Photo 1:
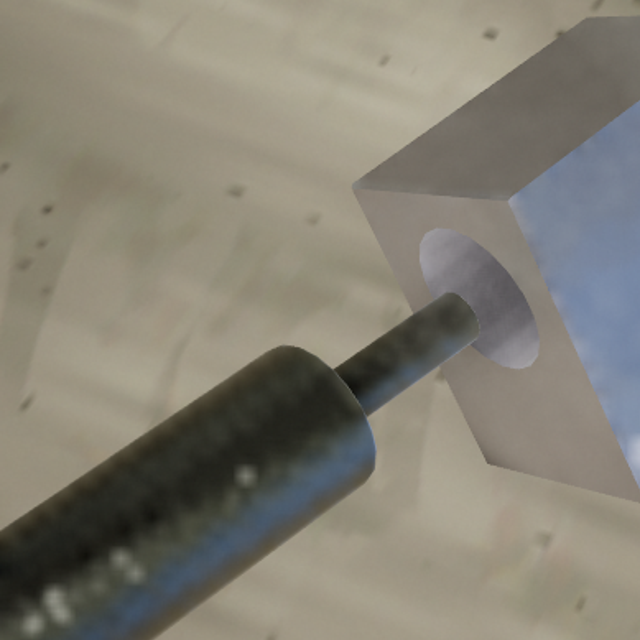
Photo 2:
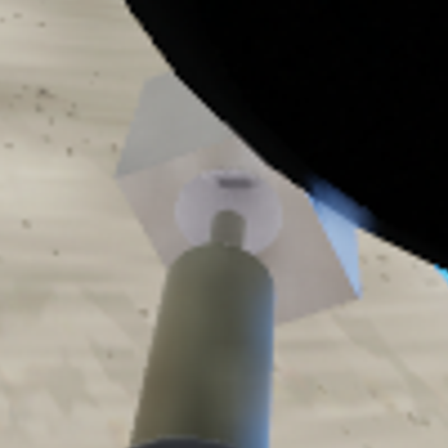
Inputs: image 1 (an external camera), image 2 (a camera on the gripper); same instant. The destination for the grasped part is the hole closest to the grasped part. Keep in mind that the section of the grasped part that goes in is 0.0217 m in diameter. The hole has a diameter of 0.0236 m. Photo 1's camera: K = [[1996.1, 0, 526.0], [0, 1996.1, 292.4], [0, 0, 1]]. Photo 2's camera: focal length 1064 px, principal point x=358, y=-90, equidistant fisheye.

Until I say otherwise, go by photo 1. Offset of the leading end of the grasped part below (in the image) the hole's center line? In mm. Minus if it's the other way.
0.3
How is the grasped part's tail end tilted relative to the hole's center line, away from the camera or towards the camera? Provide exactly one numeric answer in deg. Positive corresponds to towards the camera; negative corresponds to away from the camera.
3
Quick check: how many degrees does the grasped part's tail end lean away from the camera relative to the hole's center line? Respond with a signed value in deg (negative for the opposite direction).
-3
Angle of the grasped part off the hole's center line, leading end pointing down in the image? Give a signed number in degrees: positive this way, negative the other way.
2
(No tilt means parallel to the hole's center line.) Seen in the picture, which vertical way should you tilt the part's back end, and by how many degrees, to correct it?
Down, 2°
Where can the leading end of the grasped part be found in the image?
x=460, y=315
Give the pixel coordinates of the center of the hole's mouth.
x=478, y=299
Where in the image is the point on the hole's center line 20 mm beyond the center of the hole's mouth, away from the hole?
x=375, y=379
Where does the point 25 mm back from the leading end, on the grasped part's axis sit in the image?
x=328, y=409
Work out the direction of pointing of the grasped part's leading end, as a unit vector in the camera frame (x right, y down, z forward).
[0.70, -0.50, 0.52]
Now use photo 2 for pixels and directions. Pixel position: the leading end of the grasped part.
x=228, y=224
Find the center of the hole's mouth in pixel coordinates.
x=228, y=214
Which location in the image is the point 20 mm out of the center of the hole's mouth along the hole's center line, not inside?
x=222, y=266
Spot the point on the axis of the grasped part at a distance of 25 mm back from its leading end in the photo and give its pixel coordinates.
x=220, y=285
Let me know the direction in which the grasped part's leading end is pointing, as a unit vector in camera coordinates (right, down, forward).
[-0.05, -0.21, 0.98]
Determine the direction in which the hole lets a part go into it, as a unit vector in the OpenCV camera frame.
[-0.04, -0.28, 0.96]
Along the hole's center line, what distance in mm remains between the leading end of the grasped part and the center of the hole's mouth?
3.7 mm
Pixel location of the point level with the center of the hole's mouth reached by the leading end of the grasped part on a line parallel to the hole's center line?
x=229, y=215
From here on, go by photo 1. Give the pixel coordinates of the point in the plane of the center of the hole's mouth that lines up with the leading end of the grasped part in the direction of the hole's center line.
x=479, y=301
